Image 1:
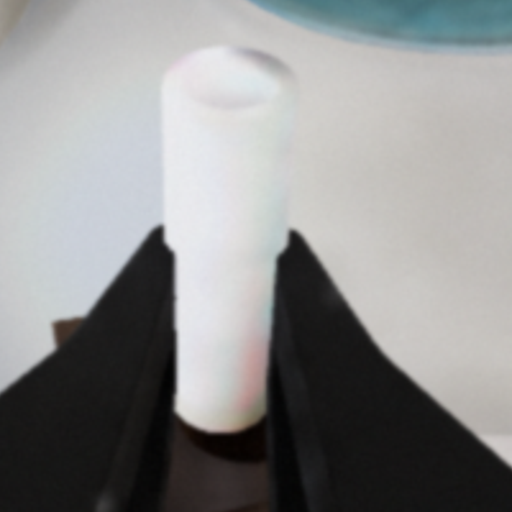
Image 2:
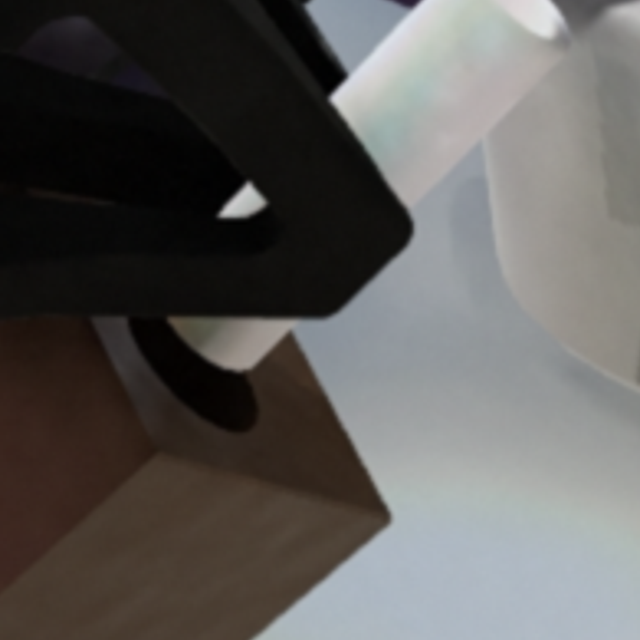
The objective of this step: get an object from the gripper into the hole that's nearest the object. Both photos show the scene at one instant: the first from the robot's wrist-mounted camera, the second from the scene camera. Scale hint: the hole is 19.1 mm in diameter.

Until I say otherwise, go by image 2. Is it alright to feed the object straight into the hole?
No. Tilt the object's back end 2.9° toward the bottom of the picture and 4.4° away from the viewer, pivoting on its leading end. Move the object 2 mm toward the bottom of the picture and 3 mm toward the viewer. Then push it straight in.
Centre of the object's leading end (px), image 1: x=221, y=393
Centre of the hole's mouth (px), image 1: x=248, y=409
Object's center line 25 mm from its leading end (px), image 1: x=225, y=260
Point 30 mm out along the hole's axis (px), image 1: x=251, y=235
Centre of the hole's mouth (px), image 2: x=192, y=360
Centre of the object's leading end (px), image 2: x=205, y=322
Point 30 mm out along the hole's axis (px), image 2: x=392, y=178
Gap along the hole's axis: 3 mm
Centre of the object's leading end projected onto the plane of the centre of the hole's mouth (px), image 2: x=187, y=338
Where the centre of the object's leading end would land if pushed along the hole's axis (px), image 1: x=221, y=407
